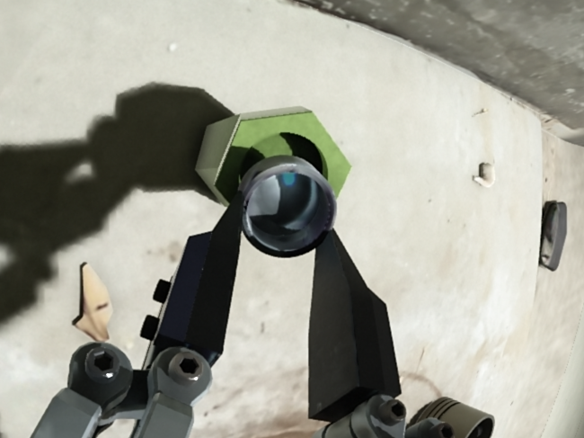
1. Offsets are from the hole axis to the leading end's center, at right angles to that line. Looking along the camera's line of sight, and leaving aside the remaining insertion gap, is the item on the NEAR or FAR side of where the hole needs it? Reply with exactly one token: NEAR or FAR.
FAR
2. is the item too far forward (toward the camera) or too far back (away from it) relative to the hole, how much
too far back, 5.4 mm
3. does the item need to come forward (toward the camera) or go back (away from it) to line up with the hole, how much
forward, 5.4 mm
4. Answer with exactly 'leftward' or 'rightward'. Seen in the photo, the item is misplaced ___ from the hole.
leftward
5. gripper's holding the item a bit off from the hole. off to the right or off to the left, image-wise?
to the left
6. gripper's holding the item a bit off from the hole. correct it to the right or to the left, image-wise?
to the right
